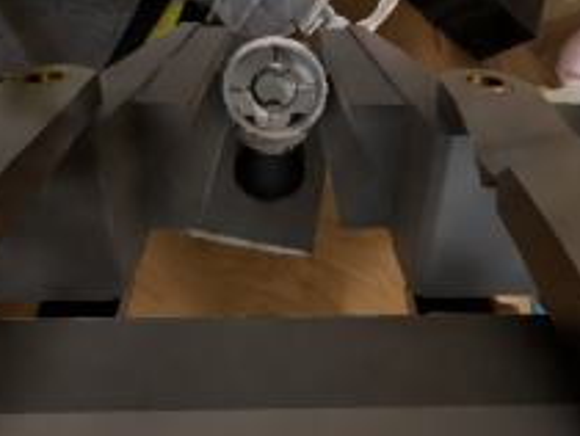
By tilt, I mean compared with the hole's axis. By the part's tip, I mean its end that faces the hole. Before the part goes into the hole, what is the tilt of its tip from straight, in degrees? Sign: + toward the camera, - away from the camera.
-10°
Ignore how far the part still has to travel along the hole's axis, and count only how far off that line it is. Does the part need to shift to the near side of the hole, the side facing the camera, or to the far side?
near
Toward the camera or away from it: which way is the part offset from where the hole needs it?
Away
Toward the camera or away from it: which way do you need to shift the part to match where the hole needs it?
Toward
